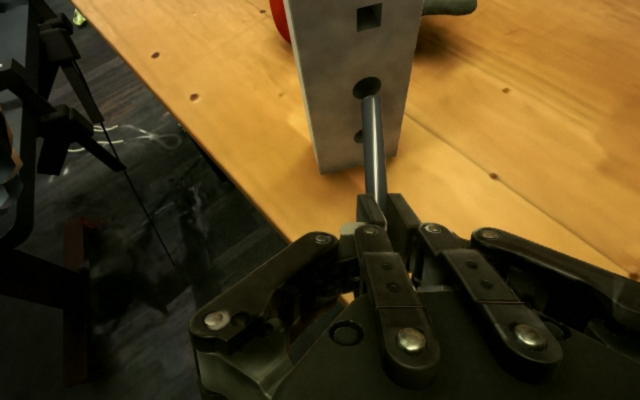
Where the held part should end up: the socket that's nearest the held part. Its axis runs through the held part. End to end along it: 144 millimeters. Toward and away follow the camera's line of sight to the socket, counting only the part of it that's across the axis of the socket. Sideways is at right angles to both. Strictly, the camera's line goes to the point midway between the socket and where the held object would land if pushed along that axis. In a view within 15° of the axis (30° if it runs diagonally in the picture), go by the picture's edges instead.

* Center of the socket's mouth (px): (366, 88)
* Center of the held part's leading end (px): (371, 98)
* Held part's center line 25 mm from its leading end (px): (373, 140)
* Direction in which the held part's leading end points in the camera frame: [-0.02, -0.97, 0.25]
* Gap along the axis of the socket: 11.3 mm
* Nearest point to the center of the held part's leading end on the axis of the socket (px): (372, 102)
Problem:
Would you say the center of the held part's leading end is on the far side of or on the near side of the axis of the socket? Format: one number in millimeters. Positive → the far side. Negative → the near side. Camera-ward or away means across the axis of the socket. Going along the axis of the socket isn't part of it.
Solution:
-3.6
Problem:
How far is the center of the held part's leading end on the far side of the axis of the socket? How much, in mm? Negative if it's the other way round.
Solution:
-3.6
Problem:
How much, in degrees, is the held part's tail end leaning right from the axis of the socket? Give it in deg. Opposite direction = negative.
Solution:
-16
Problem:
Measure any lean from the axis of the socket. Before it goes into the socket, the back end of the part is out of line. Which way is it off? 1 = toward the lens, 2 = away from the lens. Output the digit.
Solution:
2
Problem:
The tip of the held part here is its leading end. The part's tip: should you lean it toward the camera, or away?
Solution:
away
